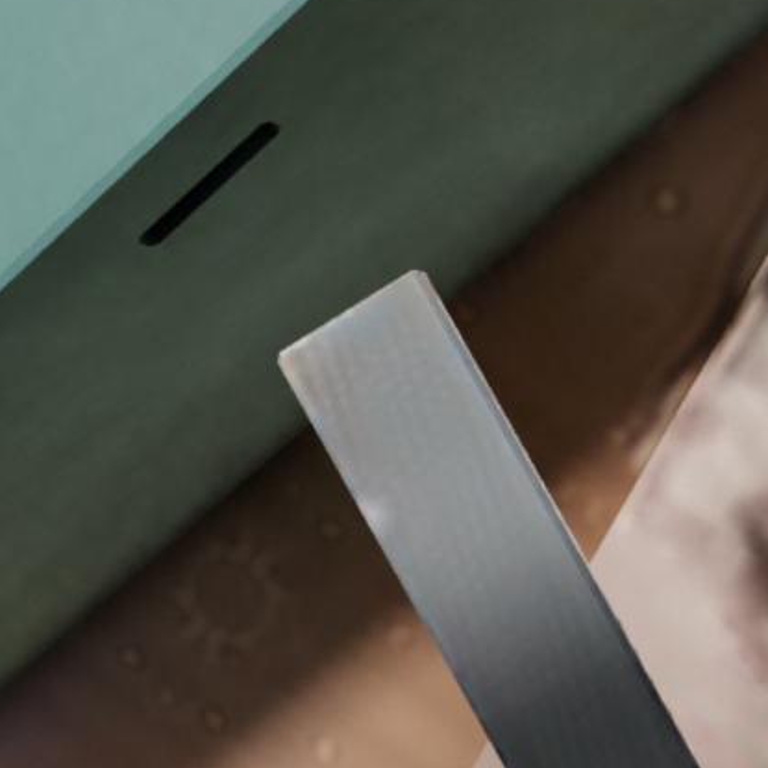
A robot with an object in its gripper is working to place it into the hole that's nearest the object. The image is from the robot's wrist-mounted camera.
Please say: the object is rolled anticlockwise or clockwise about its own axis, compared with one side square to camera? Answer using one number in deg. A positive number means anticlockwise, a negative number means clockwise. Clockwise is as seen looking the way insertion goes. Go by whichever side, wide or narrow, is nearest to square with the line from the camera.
15
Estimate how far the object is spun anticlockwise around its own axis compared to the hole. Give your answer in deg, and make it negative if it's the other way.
-1
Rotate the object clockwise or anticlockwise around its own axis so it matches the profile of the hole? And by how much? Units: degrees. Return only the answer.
Anticlockwise, 1°
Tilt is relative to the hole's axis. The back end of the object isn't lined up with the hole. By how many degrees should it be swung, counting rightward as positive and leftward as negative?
+8°
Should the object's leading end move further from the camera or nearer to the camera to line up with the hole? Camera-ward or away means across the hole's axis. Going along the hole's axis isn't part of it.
Further
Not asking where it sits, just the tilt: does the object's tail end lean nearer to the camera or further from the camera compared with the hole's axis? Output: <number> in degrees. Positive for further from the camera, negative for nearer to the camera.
8
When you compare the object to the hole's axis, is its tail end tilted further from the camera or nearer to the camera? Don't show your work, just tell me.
Further
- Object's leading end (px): (346, 310)
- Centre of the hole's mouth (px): (209, 185)
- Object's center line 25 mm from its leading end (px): (570, 707)
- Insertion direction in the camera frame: [-0.60, -0.79, 0.14]
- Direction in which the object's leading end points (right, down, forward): [-0.49, -0.87, 0.00]
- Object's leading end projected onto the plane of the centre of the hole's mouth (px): (222, 148)
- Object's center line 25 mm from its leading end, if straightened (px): (627, 675)
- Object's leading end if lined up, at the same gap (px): (329, 342)
